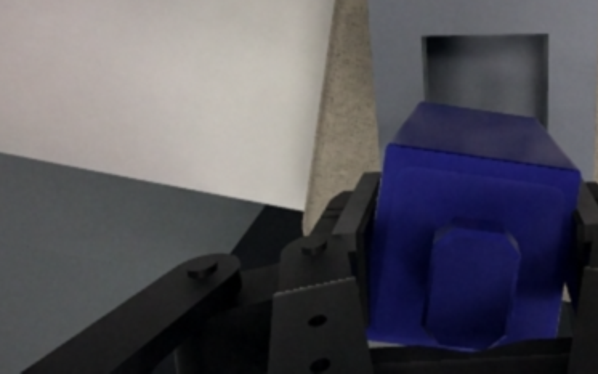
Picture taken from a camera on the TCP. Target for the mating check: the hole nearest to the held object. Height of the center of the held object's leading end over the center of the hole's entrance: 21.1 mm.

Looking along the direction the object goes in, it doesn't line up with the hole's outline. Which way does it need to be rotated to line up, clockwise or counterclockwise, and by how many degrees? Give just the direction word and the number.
counterclockwise 10
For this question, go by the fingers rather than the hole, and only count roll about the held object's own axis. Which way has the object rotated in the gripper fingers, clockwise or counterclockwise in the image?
Clockwise
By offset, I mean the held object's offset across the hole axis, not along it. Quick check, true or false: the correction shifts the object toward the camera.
True
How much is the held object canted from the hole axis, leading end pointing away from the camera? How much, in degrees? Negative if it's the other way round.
14
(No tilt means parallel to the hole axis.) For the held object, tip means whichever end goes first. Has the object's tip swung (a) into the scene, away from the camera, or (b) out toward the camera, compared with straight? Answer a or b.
a
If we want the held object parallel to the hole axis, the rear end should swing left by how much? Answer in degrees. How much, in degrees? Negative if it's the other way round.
1
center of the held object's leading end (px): (469, 168)
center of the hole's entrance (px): (486, 95)
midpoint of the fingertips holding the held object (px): (471, 208)
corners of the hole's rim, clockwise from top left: (420, 35), (549, 33), (547, 150), (426, 153)
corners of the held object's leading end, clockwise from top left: (418, 100), (538, 117), (519, 235), (400, 219)
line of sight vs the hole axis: 20°
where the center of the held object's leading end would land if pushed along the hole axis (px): (471, 144)
